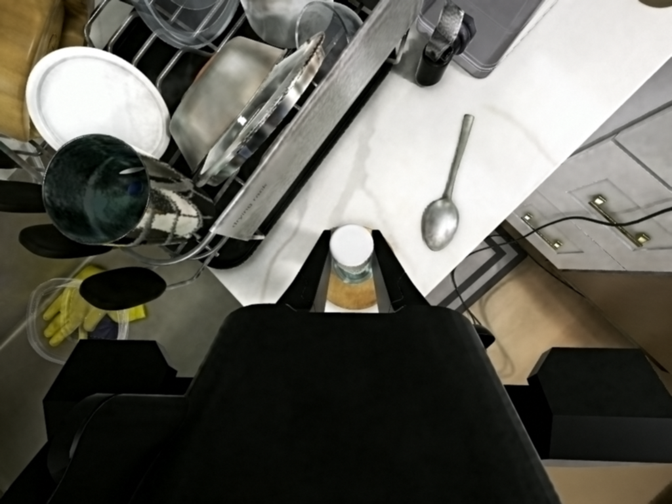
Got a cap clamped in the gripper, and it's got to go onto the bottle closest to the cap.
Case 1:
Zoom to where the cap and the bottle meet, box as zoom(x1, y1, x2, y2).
zoom(300, 200, 400, 300)
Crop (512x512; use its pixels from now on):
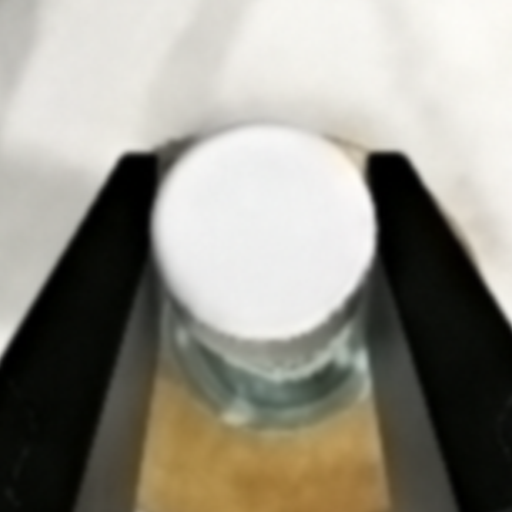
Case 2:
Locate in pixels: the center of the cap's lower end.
(264, 263)
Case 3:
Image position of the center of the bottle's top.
(276, 309)
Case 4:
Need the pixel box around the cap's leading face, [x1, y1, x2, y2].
[163, 164, 367, 366]
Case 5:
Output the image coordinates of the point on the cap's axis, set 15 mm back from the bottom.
(263, 239)
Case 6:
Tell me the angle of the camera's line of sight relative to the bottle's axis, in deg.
1
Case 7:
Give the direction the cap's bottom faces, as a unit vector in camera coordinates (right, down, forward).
[0.07, 0.17, 0.98]
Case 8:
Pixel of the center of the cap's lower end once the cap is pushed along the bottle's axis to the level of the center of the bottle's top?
(267, 270)
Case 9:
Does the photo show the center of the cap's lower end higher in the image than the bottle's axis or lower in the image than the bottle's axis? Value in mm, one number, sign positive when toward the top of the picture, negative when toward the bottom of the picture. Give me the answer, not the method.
5
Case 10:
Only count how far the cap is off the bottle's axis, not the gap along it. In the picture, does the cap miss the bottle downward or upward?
It misses upward in the picture.
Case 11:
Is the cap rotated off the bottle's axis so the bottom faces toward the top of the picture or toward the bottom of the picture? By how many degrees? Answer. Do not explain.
7° down
